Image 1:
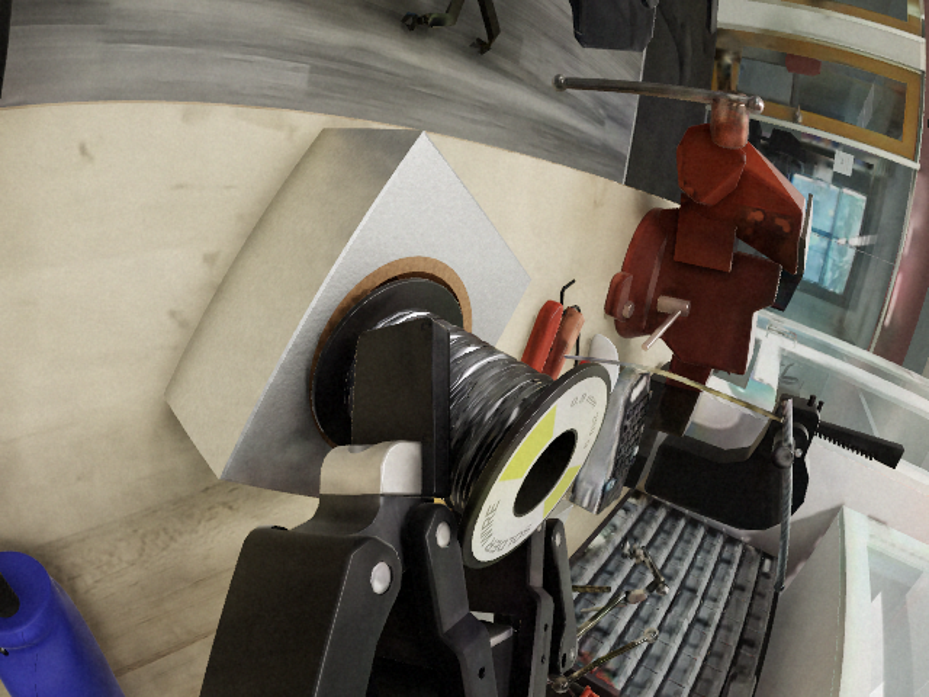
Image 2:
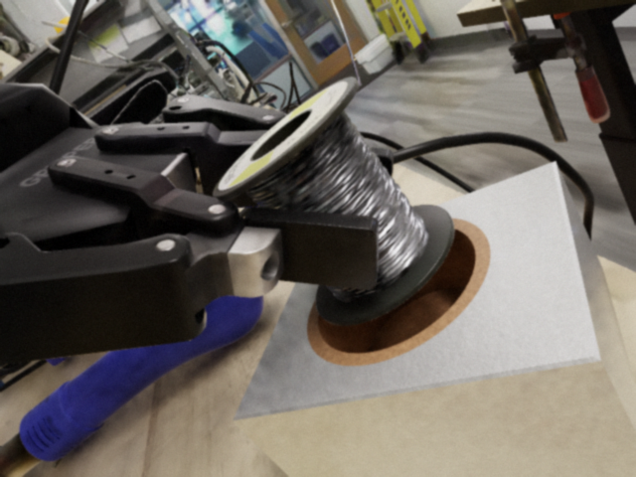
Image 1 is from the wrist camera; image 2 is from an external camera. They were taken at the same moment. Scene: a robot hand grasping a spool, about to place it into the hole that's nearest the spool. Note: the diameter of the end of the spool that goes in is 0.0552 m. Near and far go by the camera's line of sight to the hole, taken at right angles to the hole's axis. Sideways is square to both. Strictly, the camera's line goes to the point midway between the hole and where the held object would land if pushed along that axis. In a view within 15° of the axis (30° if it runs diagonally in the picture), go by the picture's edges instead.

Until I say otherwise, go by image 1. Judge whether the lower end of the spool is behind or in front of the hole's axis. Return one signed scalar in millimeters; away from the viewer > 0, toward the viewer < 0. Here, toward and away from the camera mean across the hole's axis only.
-7
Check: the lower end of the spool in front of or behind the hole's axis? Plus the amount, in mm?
in front, 7 mm
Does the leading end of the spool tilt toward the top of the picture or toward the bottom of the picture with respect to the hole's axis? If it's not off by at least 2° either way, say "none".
up
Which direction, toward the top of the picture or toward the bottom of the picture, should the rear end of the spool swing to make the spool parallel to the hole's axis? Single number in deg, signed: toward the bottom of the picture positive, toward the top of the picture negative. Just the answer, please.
-5
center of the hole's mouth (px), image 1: [401, 363]
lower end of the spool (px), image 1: [393, 368]
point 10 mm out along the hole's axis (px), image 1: [424, 375]
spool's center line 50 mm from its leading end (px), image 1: [530, 463]
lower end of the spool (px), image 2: [382, 263]
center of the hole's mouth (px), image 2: [391, 283]
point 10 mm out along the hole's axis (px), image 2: [376, 261]
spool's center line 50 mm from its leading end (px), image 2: [290, 149]
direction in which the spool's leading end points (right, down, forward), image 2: [0.61, 0.71, 0.35]
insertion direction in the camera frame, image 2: [0.54, 0.75, 0.39]
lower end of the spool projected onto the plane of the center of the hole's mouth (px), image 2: [388, 271]
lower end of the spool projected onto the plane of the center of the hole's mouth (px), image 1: [384, 362]
